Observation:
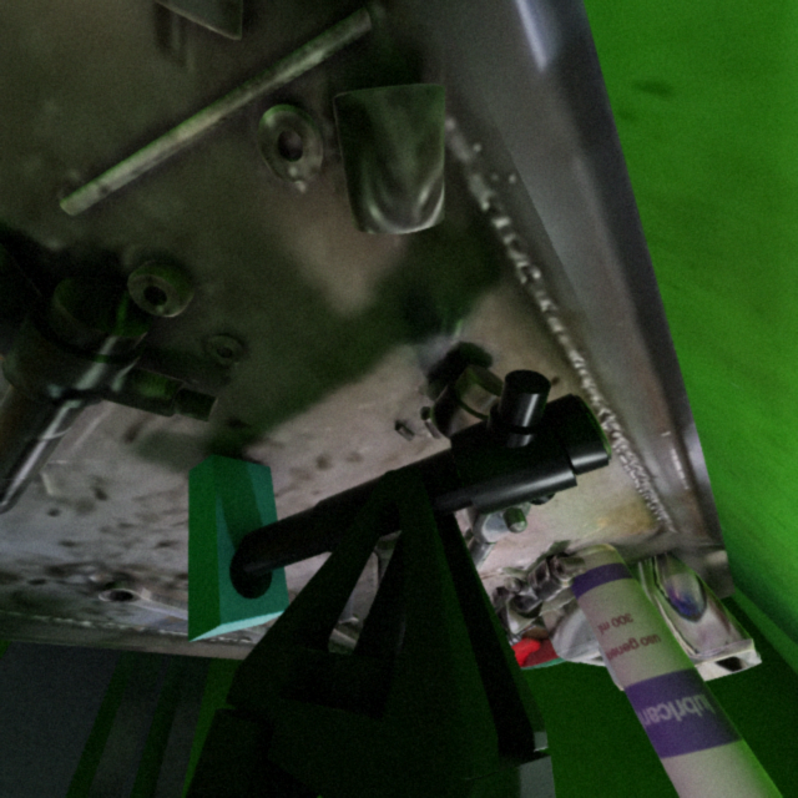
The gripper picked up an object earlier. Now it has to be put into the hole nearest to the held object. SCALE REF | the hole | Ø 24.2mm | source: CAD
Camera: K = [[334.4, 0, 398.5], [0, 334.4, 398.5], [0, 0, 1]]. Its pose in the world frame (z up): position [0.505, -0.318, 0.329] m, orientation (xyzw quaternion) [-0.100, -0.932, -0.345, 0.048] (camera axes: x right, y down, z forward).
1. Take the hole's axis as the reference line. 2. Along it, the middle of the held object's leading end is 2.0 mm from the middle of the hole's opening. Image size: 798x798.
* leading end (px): (255, 552)
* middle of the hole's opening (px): (252, 570)
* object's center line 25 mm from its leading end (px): (293, 538)
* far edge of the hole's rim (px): (270, 560)
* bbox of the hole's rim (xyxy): [229, 545, 272, 599]
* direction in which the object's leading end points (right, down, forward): [-0.86, 0.41, 0.31]
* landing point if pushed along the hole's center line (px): (252, 554)

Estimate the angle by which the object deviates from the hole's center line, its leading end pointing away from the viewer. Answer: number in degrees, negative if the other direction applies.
+1.1

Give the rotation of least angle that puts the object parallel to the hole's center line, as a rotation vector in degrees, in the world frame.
[3, -6, 4]

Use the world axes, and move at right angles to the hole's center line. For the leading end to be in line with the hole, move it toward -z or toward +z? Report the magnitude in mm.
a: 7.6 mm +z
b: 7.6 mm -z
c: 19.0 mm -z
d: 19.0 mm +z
a

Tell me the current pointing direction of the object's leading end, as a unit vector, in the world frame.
[0.92, 0.38, -0.11]

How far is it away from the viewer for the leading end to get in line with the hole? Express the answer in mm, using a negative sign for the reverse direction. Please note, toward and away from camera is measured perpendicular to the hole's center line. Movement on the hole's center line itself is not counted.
-3.8

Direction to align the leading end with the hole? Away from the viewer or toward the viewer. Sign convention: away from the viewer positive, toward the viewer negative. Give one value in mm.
-3.8

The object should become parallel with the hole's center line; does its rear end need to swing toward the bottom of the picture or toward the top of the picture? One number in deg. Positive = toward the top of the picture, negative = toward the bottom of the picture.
+7.1

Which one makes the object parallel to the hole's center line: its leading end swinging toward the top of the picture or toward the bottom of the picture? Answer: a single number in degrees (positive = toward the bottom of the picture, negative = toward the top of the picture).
+7.1

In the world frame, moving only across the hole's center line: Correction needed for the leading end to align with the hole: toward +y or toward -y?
+y
